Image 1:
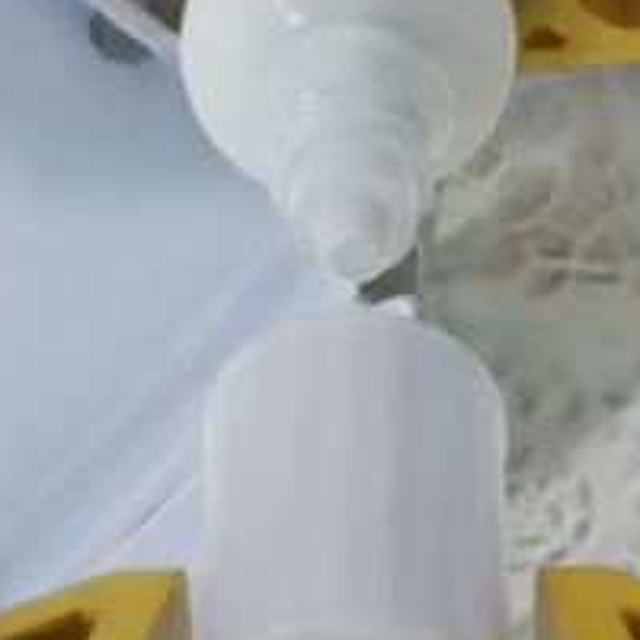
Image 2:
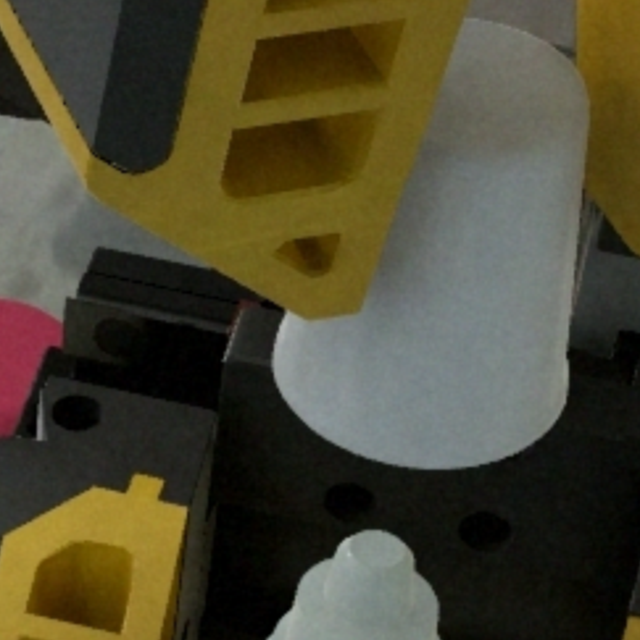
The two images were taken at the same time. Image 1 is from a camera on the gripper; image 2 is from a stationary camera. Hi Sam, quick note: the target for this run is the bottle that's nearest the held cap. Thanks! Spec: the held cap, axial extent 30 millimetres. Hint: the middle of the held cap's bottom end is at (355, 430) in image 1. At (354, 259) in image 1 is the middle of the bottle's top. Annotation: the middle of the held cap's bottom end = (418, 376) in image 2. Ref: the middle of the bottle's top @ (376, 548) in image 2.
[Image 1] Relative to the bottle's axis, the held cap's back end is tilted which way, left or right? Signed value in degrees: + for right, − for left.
0
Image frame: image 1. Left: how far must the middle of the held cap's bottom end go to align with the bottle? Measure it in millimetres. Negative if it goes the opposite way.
0.0
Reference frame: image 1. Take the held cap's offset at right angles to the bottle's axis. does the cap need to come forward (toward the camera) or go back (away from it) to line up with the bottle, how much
forward, 2.9 mm
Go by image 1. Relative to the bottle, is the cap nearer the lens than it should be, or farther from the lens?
Farther
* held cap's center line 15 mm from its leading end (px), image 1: (354, 564)
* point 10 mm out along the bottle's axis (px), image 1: (355, 317)
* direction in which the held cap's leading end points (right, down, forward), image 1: [-0.01, -0.43, 0.90]
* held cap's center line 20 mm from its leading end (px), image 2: (447, 185)
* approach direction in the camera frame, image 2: [-0.03, 0.74, 0.67]
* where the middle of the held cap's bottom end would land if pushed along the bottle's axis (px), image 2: (388, 569)
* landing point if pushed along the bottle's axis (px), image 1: (354, 284)
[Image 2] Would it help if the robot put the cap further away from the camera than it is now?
Yes
